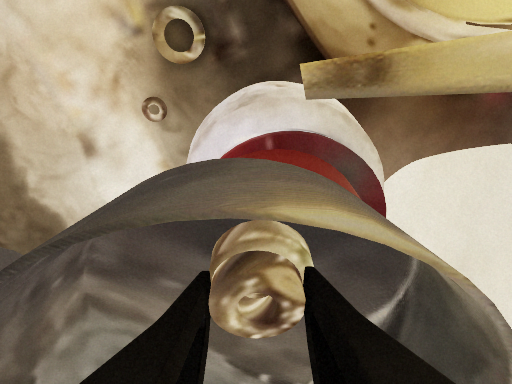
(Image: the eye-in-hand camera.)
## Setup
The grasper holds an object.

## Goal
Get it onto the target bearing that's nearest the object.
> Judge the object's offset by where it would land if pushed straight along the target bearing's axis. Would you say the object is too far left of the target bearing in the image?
Yes
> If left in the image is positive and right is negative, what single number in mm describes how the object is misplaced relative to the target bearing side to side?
+2.0 mm
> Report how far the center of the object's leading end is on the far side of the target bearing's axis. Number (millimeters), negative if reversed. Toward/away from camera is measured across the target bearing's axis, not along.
2.2
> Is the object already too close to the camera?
No
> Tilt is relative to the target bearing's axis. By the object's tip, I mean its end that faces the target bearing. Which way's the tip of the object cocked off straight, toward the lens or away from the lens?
Toward
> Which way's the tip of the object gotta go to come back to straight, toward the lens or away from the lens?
Away
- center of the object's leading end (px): (256, 285)
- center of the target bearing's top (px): (261, 279)
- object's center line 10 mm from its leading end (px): (257, 307)
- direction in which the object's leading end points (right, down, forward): [-0.01, -0.49, 0.87]
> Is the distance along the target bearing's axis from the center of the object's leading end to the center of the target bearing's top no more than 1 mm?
yes
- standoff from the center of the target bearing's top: 0.9 mm
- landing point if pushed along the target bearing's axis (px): (256, 283)
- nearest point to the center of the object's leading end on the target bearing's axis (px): (261, 280)
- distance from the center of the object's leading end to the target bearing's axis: 2.9 mm
